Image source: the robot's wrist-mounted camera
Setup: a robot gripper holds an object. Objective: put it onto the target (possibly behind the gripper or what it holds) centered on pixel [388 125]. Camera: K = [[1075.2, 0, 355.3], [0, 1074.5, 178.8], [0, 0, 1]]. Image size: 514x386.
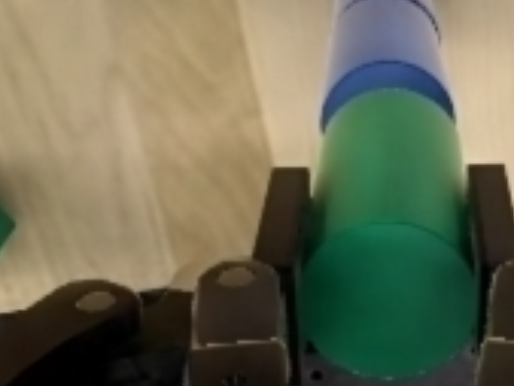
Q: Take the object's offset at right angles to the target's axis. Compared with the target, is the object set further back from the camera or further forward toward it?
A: Further back
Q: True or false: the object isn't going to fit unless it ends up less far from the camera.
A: True
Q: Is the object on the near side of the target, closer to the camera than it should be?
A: No
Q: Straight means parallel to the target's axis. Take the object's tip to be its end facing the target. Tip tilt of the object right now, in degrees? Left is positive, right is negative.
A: -2°
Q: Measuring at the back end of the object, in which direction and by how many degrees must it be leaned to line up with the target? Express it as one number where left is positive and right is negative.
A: -2°
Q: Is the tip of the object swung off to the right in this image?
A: Yes.
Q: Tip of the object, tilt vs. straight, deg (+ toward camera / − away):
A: 2°
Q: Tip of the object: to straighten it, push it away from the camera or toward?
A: Away
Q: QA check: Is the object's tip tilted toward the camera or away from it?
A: The tip is tilted 2° toward the camera.
